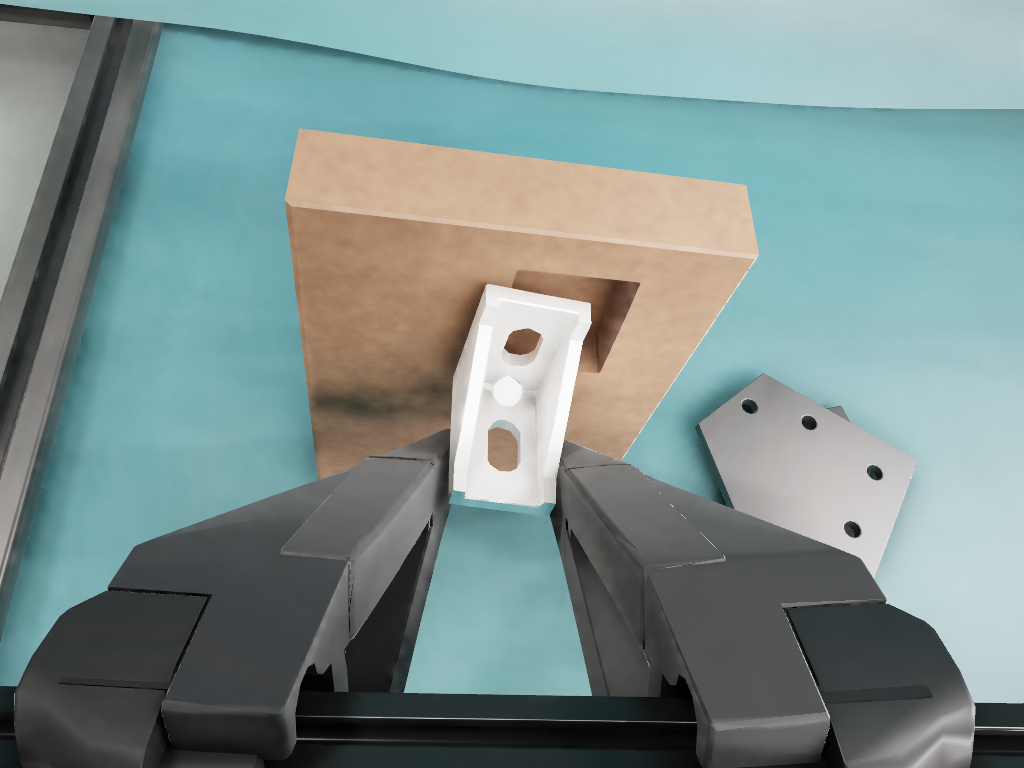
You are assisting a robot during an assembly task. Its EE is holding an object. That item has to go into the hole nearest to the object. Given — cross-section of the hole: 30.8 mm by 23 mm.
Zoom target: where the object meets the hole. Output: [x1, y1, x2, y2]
[350, 130, 740, 520]
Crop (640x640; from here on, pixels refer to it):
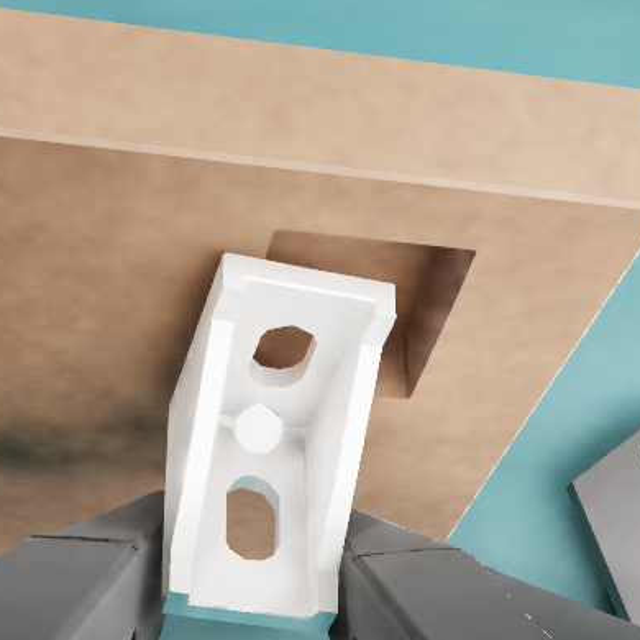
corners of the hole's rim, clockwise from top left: (267, 227), (483, 251), (409, 399), (227, 382)
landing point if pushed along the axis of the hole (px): (277, 325)
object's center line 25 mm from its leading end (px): (275, 539)
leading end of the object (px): (277, 348)

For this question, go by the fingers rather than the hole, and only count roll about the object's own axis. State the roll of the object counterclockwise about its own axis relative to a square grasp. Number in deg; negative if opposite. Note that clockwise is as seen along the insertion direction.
-12.8
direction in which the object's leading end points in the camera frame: [0.01, -0.81, 0.59]
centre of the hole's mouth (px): (345, 322)

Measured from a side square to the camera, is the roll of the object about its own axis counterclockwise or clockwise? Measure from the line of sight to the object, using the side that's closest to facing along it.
clockwise
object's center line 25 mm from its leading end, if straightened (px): (276, 551)
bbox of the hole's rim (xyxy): [227, 227, 483, 399]

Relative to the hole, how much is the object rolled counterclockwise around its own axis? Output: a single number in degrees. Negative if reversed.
-4.6

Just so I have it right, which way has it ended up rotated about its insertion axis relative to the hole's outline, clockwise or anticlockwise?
Clockwise

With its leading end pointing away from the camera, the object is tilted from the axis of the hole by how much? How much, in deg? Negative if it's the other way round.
6.1

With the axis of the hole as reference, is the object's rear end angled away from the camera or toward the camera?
toward
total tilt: 6.1°
